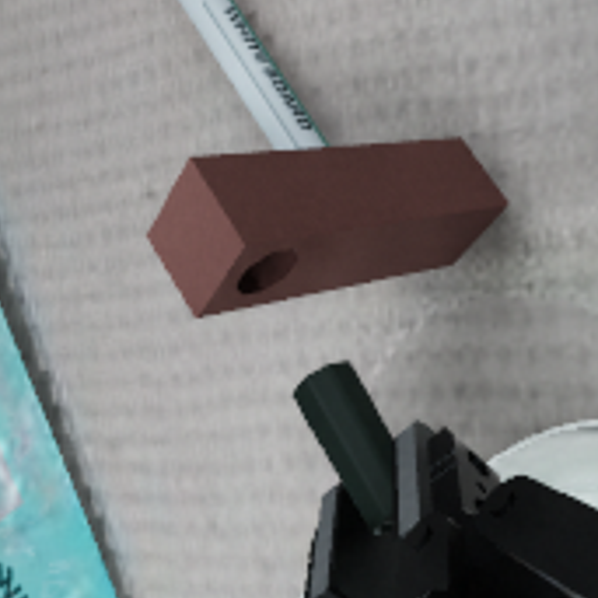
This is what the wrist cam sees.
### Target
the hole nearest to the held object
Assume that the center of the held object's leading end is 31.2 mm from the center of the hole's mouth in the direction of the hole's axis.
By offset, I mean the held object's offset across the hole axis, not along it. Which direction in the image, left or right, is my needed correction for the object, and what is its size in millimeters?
Right, 2.6 mm
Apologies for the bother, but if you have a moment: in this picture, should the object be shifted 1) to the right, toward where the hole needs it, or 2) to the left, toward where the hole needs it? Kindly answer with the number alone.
1
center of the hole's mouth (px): (267, 272)
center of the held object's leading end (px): (322, 381)
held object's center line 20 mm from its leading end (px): (364, 454)
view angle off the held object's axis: 67°
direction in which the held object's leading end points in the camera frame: [-0.45, -0.81, 0.37]
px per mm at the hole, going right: 4.2
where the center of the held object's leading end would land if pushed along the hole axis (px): (255, 273)
